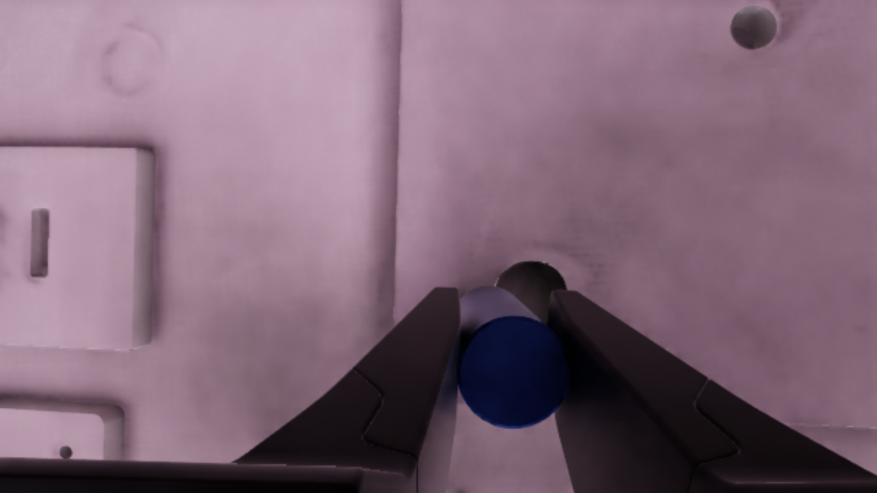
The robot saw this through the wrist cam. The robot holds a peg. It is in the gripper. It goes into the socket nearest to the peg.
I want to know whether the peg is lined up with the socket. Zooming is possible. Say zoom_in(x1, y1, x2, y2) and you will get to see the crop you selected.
zoom_in(390, 190, 630, 430)
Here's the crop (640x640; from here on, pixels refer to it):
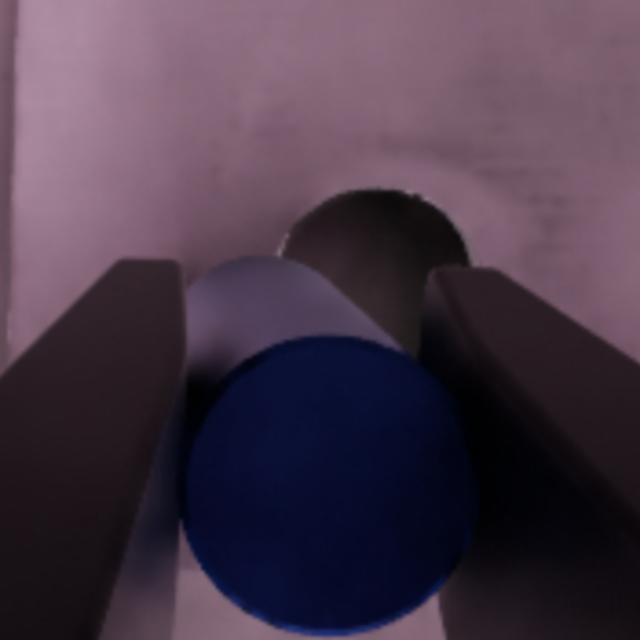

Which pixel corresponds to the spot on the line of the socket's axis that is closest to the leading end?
(377, 296)

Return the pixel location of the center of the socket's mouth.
(377, 293)

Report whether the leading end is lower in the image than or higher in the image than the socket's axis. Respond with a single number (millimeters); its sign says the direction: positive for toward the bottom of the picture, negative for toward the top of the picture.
4.7

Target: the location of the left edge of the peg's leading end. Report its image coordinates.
(162, 353)

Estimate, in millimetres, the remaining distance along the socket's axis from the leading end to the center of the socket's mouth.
Unclear from nearly end-on: about 0 to 8 mm. A look from the side would settle it.

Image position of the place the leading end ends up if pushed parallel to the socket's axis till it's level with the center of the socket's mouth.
(262, 349)

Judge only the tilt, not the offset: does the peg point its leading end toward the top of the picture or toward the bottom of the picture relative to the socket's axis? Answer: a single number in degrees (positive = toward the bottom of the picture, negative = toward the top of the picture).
-1

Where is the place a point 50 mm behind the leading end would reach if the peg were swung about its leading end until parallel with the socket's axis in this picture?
(215, 465)

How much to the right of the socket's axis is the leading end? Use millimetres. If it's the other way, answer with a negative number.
-9.3

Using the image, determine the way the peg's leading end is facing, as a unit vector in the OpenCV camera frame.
[0.00, -0.03, 1.00]

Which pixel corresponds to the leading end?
(261, 353)

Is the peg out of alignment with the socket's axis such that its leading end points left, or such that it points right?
left

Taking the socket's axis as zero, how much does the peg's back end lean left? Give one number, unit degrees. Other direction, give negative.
-7

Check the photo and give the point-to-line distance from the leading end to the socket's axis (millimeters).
10.4 mm
